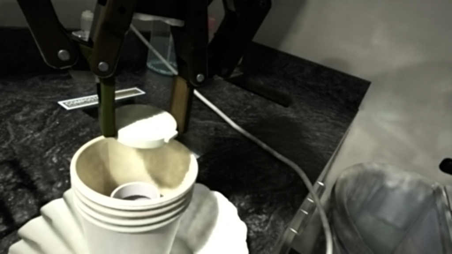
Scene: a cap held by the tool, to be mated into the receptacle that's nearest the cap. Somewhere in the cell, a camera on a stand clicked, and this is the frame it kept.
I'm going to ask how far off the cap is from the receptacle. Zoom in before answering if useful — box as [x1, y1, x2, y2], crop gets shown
[10, 34, 230, 254]
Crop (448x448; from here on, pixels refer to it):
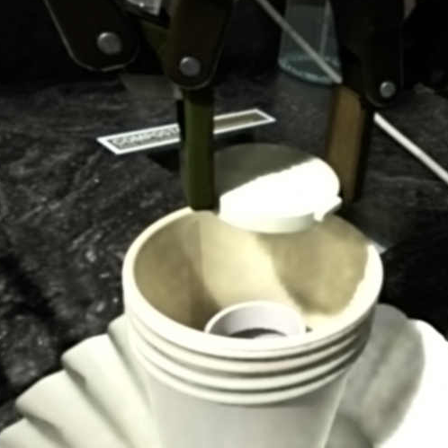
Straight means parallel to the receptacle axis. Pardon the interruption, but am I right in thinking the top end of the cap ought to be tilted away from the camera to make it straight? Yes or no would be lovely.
Yes
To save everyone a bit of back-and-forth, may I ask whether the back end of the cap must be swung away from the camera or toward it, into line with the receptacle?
Away
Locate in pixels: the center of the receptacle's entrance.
x=262, y=258
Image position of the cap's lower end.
x=270, y=194
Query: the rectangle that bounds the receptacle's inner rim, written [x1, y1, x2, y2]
[134, 201, 373, 339]
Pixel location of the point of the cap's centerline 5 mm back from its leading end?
x=272, y=181
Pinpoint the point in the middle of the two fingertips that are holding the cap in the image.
x=272, y=197
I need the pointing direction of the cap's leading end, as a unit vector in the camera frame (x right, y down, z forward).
[-0.27, 0.83, 0.48]
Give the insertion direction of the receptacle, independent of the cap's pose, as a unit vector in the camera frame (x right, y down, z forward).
[-0.23, 0.86, 0.45]
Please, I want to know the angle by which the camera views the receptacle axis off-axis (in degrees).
53 deg
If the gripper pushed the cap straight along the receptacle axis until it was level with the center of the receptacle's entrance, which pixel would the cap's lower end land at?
x=264, y=258
